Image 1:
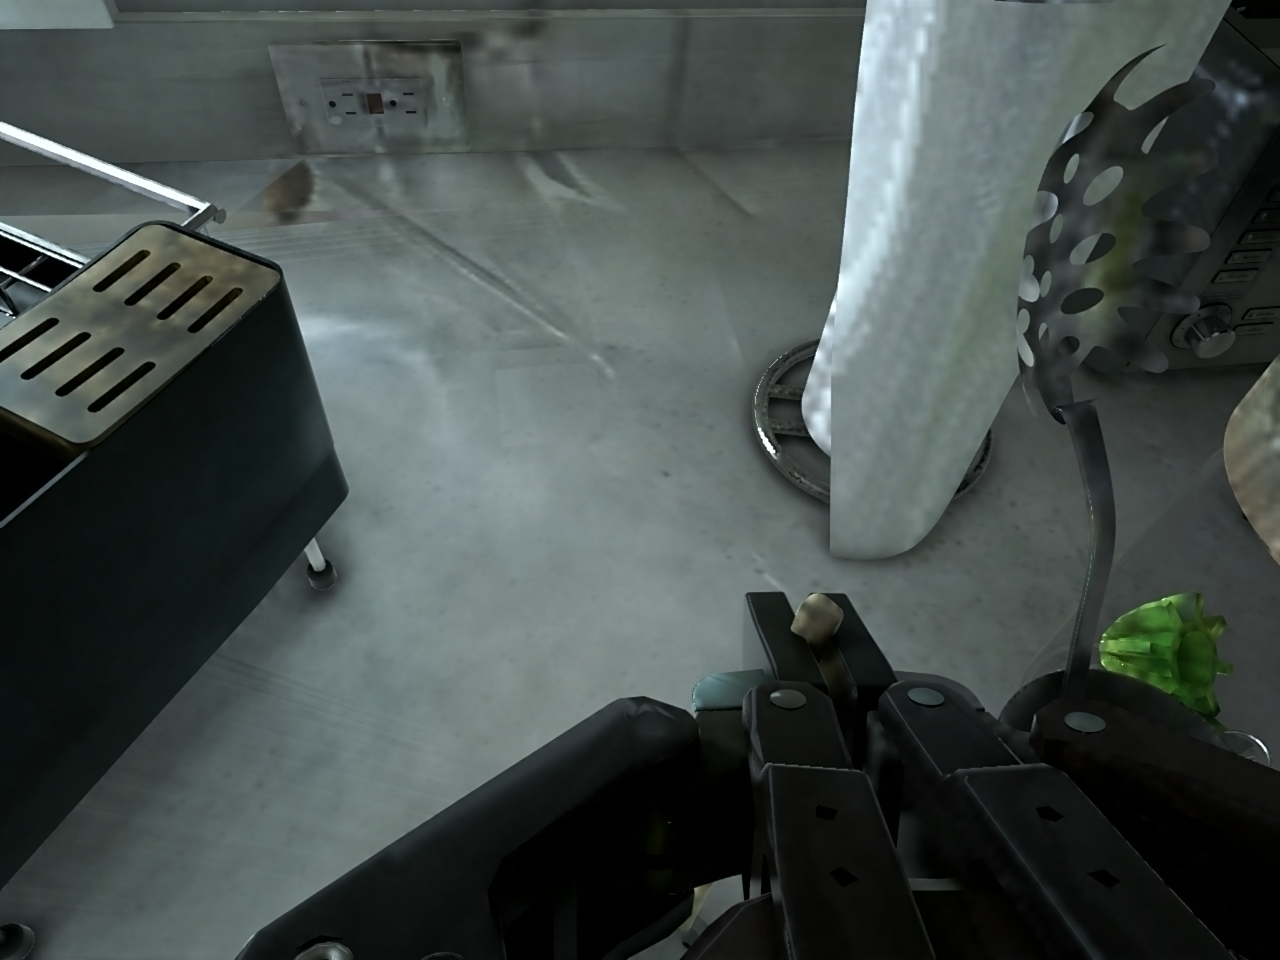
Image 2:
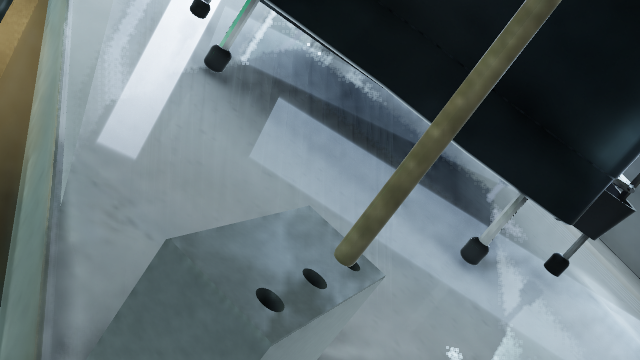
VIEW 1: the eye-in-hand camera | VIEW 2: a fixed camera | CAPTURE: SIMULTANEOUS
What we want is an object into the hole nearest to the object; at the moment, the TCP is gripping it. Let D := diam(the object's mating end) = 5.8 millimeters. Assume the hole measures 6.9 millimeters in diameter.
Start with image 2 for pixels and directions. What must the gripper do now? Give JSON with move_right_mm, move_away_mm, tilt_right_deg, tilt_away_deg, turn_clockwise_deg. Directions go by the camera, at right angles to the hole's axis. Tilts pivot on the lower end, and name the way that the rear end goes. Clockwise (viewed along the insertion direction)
{"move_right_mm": -2.4, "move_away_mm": -4.5, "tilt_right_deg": 0, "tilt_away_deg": 0, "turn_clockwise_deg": 0}
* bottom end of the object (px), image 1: [684, 923]
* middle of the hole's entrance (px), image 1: [690, 938]
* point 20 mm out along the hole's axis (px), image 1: [695, 928]
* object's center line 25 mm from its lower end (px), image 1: [690, 908]
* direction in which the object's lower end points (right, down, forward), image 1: [-0.05, 0.60, 0.80]
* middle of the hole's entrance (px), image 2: [314, 278]
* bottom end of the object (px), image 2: [341, 260]
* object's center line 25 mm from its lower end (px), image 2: [404, 180]
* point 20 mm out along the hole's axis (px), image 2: [364, 215]
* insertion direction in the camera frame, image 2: [-0.56, 0.76, 0.32]
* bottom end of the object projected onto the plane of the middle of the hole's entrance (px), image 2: [327, 278]
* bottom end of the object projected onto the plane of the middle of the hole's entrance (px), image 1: [682, 926]

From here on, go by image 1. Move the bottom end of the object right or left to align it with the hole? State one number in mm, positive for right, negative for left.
2.7

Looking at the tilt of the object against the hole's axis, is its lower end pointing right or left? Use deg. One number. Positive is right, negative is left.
0.3
